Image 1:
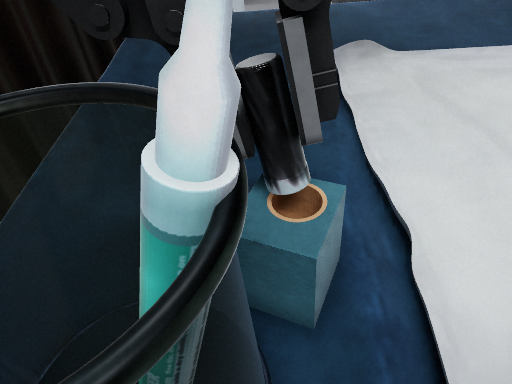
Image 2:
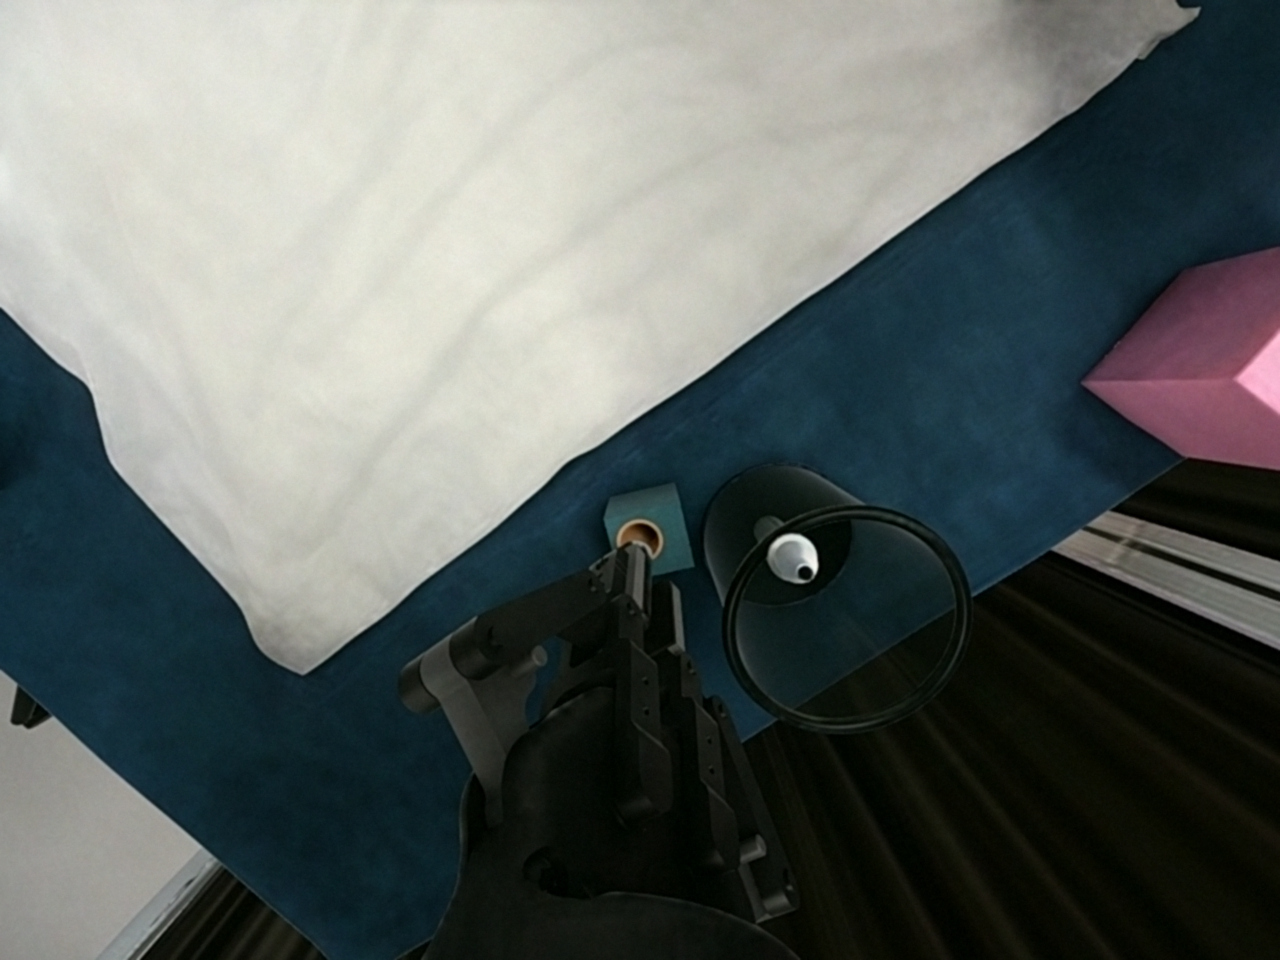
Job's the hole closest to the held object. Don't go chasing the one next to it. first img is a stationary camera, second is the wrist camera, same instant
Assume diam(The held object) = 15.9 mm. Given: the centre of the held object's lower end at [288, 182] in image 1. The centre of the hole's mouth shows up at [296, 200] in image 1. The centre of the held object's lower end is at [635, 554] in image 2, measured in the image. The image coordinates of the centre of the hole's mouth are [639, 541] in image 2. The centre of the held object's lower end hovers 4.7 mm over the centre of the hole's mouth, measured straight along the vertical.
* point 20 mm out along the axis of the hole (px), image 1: [296, 155]
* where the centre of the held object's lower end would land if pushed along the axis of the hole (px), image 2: [635, 551]
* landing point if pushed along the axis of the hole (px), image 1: [288, 192]
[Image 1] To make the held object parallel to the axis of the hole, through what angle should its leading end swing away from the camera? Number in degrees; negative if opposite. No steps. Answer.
9
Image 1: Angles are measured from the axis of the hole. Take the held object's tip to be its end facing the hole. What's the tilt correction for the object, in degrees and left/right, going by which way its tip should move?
11° left
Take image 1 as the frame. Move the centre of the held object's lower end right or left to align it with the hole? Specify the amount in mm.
3 mm right
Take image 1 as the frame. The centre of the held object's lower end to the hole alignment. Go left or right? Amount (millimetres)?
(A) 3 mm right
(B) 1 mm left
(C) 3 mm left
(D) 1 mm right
A
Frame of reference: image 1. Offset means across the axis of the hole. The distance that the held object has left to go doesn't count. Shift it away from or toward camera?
Toward
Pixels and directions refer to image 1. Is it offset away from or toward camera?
Away
